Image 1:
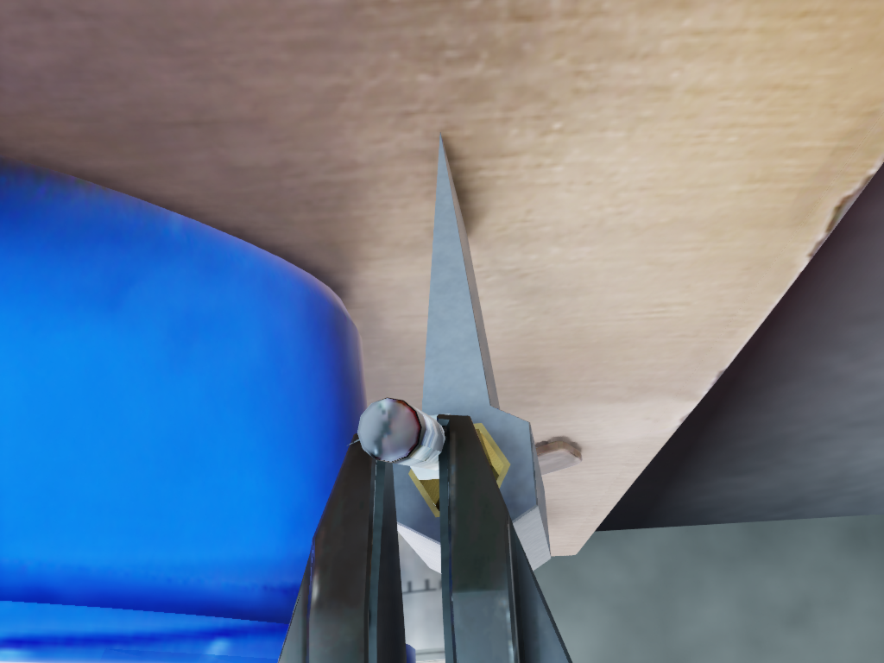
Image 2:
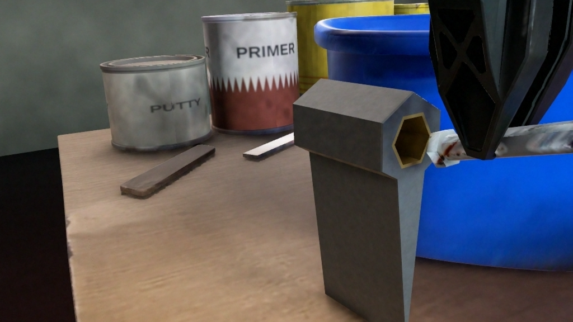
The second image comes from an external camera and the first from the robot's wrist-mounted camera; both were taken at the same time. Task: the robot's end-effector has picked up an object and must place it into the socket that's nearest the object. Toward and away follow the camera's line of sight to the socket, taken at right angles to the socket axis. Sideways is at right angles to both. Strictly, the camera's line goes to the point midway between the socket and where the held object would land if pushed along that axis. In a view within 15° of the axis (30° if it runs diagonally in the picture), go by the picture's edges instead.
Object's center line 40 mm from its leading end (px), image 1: (397, 433)
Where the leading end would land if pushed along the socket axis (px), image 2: (417, 143)
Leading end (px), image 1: (437, 447)
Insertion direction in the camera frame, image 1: [0.16, 0.43, 0.89]

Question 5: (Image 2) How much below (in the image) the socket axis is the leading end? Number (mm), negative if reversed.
+0.6

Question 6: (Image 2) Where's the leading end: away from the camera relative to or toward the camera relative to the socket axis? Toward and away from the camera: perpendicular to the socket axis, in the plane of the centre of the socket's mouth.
Away

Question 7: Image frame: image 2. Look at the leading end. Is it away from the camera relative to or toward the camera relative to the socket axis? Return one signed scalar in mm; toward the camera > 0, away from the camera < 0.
-2.8
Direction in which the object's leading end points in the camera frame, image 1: [0.11, 0.17, 0.98]
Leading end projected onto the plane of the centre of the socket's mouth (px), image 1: (444, 462)
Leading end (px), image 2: (439, 148)
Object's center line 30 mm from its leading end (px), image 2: (534, 140)
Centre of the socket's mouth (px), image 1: (459, 469)

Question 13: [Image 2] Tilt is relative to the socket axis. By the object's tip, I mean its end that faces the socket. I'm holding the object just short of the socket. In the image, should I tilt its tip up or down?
Up

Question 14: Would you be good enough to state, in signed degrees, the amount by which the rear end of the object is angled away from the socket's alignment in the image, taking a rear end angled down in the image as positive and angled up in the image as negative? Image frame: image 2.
-14°
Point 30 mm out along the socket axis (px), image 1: (429, 407)
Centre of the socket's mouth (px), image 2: (412, 140)

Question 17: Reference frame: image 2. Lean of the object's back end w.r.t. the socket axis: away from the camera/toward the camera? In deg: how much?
Toward, 7°
